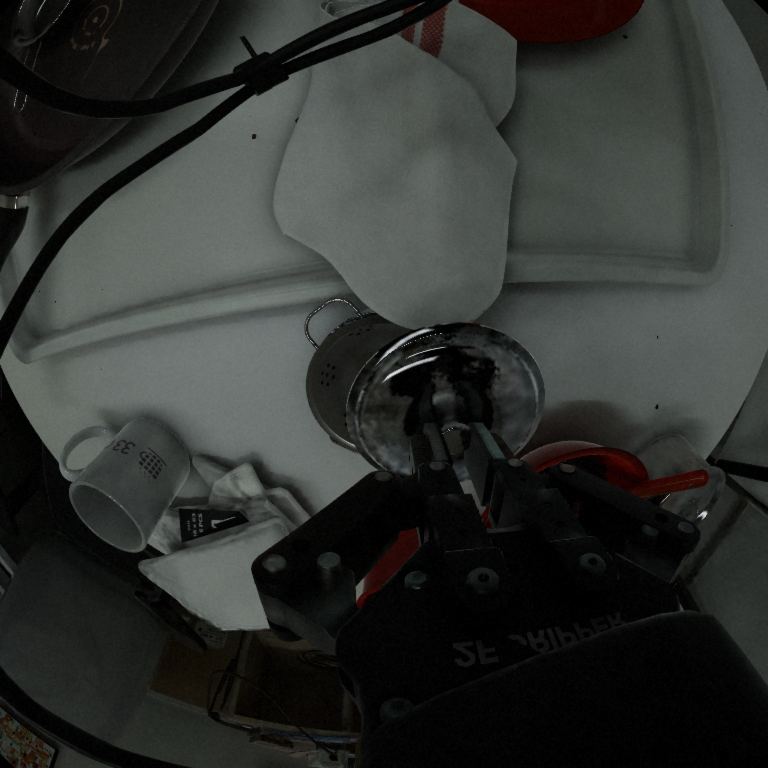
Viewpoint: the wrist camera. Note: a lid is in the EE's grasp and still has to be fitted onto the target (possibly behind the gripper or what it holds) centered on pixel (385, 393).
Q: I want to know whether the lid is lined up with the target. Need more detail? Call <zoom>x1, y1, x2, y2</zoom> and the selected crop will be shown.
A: <zoom>190, 240, 570, 620</zoom>
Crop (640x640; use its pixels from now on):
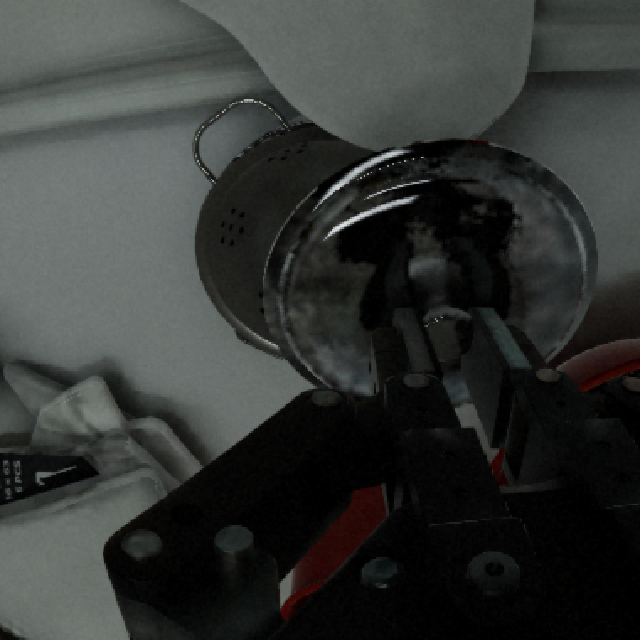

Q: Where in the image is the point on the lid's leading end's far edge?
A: (435, 410)

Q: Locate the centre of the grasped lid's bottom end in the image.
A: (435, 296)

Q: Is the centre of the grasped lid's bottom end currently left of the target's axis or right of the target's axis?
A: right

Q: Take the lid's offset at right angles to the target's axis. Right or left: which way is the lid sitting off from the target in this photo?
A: right

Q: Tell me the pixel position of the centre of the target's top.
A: (328, 258)

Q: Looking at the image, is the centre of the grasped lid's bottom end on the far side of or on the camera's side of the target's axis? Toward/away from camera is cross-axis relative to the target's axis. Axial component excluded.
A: camera's side

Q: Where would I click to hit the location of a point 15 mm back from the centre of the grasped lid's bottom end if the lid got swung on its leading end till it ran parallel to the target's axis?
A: (442, 326)

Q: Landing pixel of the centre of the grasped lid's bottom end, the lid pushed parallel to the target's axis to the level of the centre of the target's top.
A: (416, 218)

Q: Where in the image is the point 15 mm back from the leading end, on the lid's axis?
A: (444, 331)

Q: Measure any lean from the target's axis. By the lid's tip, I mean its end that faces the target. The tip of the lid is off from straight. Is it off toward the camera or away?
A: toward
